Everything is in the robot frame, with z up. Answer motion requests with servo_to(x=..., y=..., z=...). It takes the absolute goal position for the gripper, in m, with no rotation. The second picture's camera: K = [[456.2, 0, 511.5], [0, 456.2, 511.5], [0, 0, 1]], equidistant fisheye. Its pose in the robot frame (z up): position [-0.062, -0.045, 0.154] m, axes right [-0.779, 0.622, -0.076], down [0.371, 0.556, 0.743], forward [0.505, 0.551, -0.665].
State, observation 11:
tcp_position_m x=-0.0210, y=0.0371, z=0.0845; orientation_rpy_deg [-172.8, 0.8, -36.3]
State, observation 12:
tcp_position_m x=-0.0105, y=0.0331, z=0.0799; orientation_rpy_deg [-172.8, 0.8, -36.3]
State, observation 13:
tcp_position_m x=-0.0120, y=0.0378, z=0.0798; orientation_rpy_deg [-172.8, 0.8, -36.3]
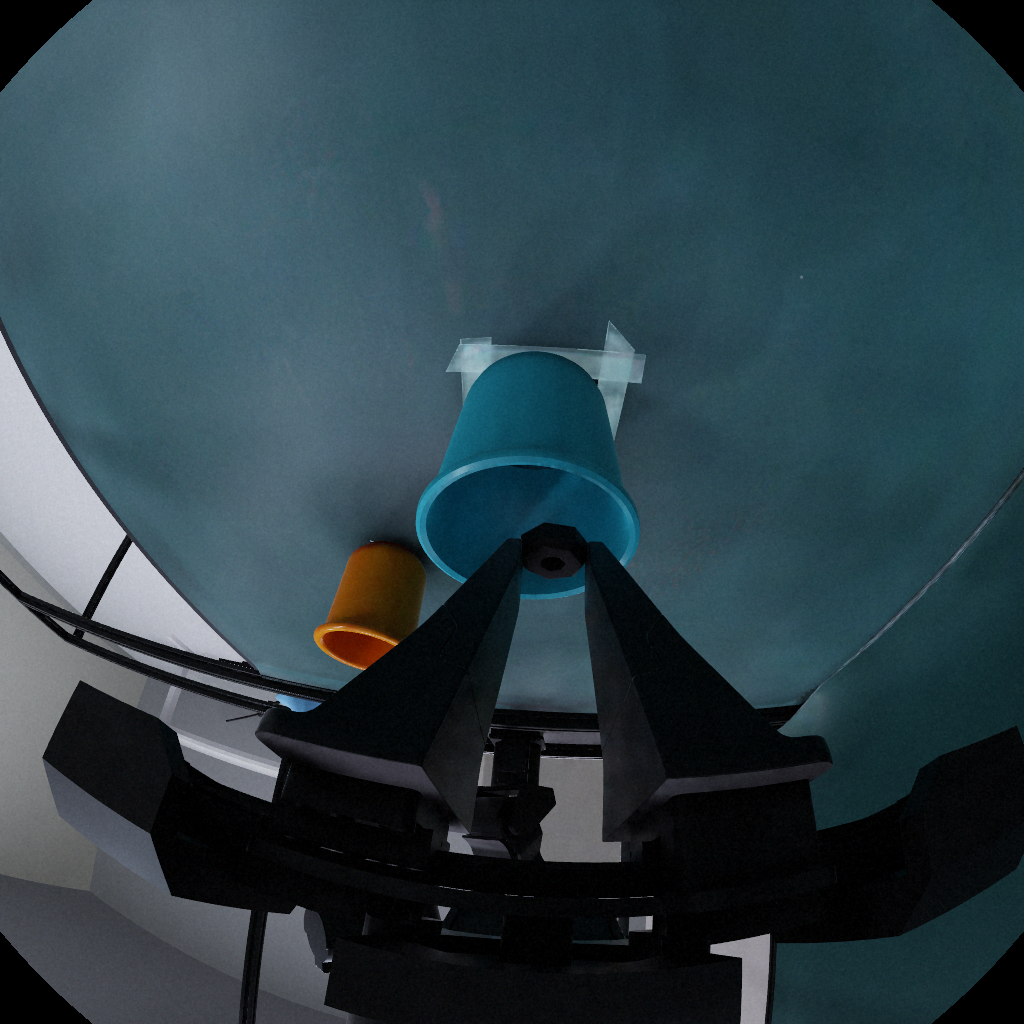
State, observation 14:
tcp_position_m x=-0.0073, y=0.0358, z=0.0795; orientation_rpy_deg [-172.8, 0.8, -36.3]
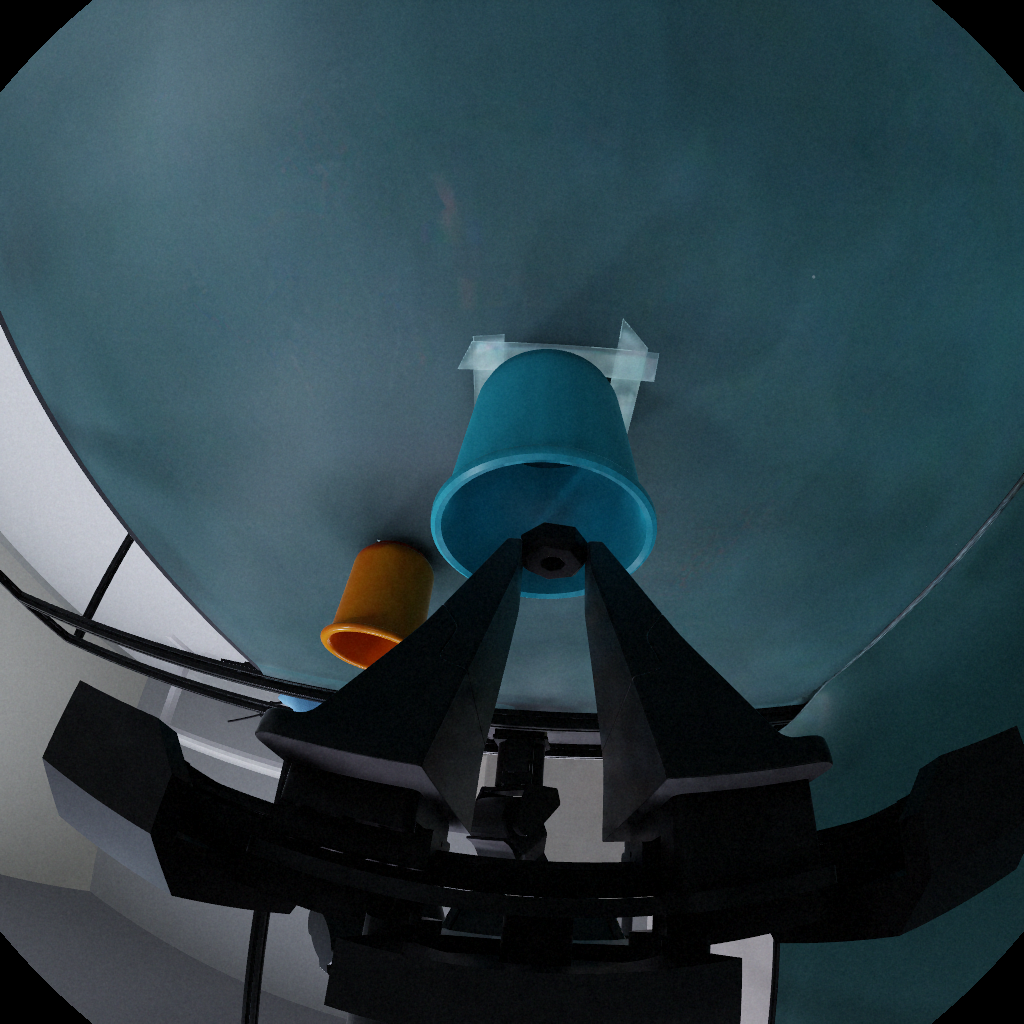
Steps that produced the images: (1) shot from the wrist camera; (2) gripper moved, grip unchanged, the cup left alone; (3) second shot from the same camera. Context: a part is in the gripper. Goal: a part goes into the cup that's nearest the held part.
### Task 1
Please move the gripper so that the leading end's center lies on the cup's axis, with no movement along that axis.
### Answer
servo_to(x=0.0011, y=0.0419, z=0.0795)
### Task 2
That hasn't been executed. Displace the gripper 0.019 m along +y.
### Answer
servo_to(x=-0.0073, y=0.0548, z=0.0795)
